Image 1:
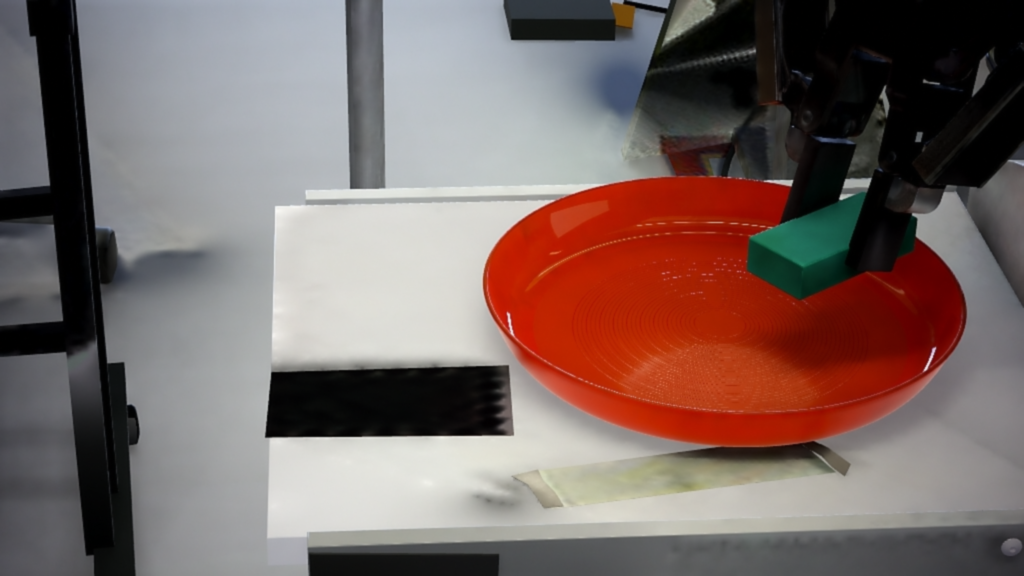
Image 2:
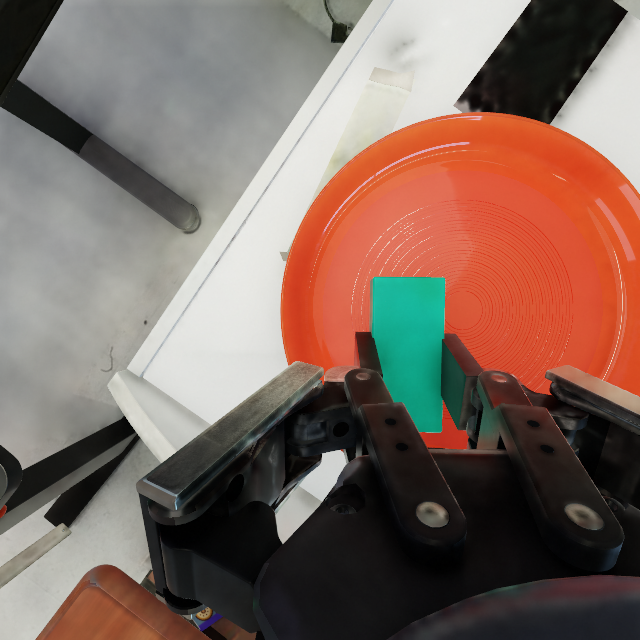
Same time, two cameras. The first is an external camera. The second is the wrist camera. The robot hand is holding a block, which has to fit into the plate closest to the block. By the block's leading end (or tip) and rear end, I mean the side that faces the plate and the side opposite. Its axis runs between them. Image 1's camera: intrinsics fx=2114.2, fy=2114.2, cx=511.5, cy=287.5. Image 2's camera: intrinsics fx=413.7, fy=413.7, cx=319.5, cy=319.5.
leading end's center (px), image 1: (830, 261)
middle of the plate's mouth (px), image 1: (724, 287)
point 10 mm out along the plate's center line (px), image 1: (726, 264)
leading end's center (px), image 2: (401, 351)
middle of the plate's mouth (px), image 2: (472, 311)
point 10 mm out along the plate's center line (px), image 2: (480, 311)
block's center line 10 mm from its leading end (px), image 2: (406, 353)
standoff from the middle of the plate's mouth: 22 mm
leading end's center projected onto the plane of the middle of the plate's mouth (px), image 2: (393, 346)
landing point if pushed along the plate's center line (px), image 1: (825, 312)

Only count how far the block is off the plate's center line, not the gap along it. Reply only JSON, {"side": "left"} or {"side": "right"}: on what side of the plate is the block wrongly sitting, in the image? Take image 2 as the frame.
{"side": "left"}

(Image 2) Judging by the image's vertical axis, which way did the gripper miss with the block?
Down

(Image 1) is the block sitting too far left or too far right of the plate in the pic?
too far right

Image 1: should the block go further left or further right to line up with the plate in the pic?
further left

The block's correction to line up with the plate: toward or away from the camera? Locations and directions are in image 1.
Away

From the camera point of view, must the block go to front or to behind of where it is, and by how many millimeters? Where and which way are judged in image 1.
To behind, 12 mm
